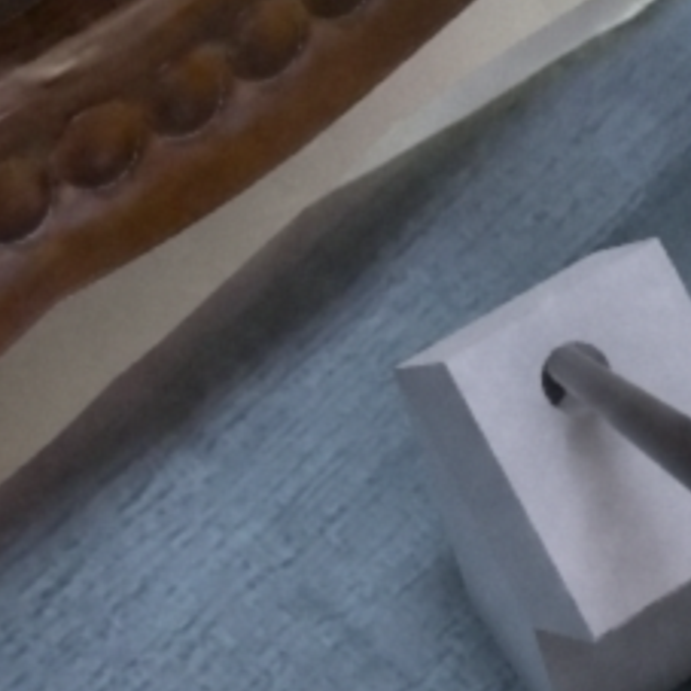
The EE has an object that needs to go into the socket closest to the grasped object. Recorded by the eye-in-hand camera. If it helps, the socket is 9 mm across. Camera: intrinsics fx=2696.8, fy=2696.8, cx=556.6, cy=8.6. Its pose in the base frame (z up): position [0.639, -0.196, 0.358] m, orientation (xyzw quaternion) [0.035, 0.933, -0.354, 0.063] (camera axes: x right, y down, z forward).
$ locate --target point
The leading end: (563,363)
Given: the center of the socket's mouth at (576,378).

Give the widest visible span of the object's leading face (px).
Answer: 37 px
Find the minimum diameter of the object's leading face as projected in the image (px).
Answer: 36 px
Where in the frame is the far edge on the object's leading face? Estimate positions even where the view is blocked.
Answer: (581,361)
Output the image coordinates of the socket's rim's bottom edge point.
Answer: (580,415)
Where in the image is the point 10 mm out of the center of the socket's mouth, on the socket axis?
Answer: (599,376)
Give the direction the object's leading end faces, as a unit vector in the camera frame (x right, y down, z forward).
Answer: [-0.17, 0.01, 0.98]
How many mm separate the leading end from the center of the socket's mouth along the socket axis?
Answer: 0.9 mm
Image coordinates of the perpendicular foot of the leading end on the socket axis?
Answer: (578,377)
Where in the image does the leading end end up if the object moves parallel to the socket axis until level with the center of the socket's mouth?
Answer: (561,363)
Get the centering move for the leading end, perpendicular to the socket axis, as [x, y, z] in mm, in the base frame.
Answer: [-1.7, 1.3, -1.7]
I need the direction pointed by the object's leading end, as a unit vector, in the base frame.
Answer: [0.26, -0.65, -0.71]
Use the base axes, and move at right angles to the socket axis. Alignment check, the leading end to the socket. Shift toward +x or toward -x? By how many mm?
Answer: -x, 1.7 mm
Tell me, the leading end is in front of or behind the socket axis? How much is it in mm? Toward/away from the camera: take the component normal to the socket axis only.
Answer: in front, 1.8 mm
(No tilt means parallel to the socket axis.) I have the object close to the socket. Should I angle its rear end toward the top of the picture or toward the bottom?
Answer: Top
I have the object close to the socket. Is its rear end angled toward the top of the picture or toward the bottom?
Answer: Bottom
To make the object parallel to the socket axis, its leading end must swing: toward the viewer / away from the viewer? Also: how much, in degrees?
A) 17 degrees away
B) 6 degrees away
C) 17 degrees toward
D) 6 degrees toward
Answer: D
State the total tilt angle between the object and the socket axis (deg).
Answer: 10 degrees
